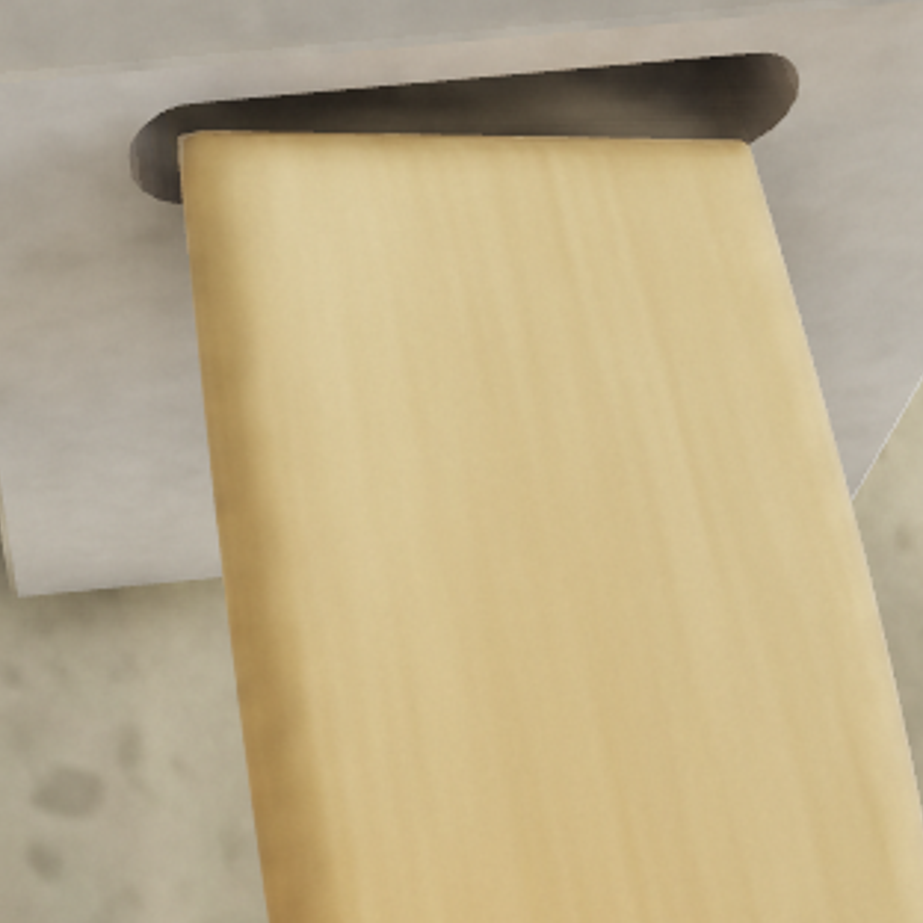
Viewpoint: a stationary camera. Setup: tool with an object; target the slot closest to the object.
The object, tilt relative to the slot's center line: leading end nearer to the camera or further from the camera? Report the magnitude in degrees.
nearer, 8°
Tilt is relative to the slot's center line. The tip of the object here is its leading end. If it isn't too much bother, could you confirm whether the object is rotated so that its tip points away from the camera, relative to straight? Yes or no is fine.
No
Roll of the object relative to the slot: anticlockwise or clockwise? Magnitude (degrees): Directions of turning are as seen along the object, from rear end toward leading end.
clockwise, 13°
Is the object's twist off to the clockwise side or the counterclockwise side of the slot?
clockwise
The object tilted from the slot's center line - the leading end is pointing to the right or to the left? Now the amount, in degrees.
right, 2°
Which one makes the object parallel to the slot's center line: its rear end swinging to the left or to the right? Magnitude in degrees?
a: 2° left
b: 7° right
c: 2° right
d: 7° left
c
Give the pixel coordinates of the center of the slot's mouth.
x=463, y=130
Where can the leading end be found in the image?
x=468, y=139
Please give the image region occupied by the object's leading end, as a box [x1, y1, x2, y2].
[167, 113, 759, 164]
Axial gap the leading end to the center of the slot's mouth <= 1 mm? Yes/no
yes
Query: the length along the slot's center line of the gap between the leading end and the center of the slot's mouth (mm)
0.7 mm
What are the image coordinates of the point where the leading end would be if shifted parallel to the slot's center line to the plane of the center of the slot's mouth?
x=466, y=131
